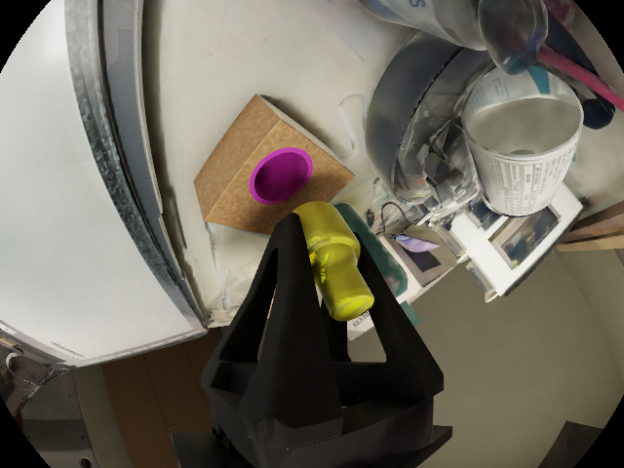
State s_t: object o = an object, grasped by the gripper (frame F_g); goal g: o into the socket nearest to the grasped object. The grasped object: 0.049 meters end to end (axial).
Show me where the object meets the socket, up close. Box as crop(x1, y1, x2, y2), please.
crop(200, 80, 450, 330)
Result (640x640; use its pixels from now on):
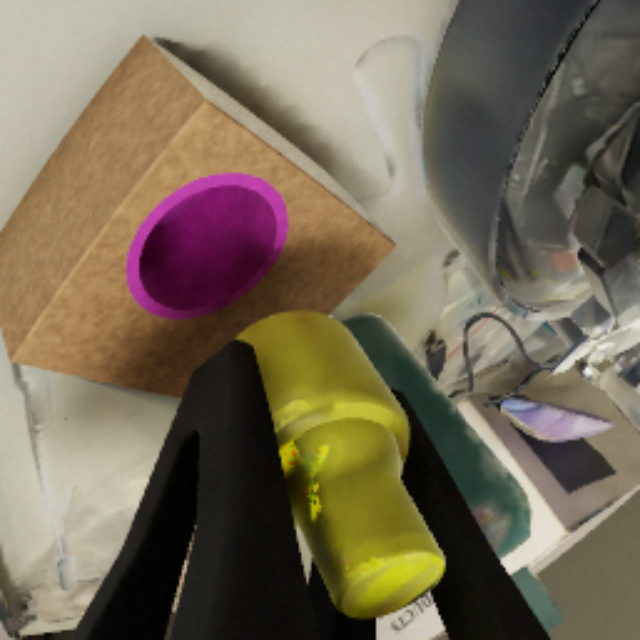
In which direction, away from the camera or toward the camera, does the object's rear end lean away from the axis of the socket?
toward
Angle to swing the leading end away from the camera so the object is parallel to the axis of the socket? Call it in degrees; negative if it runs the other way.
-21
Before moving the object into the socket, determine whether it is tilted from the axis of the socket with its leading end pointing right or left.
right
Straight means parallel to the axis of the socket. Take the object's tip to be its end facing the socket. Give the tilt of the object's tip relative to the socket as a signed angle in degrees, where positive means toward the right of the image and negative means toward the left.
+4°
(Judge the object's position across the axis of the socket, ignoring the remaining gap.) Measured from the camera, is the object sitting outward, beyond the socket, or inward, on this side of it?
Outward
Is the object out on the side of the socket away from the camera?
Yes
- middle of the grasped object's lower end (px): (285, 376)
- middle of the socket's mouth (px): (209, 251)
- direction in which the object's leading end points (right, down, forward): [-0.29, -0.59, 0.76]
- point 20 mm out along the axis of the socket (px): (255, 320)
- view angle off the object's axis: 39°
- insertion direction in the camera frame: [-0.48, -0.74, 0.48]
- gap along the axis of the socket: 25.8 mm
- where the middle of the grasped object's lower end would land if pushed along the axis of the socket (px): (226, 286)
